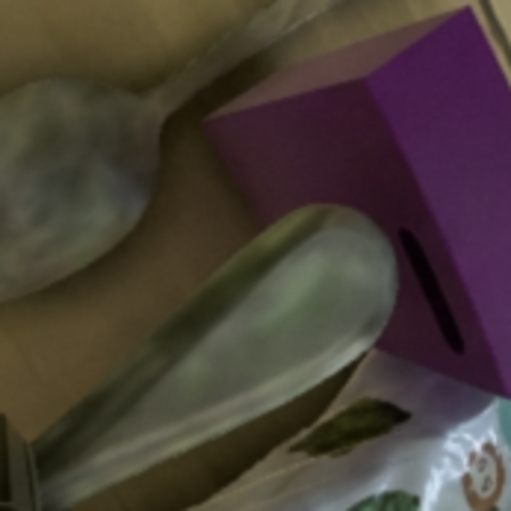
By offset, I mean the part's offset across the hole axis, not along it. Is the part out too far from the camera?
No
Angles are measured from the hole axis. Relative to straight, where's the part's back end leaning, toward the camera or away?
It's leaning away from the camera.
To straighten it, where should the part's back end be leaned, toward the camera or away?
It should be leaned toward the camera.
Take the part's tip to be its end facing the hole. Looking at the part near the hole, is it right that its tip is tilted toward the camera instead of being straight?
Yes
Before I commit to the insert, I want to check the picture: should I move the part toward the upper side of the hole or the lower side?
Move it toward the lower side in the picture.
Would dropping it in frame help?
Yes
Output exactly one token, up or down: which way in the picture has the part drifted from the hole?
up
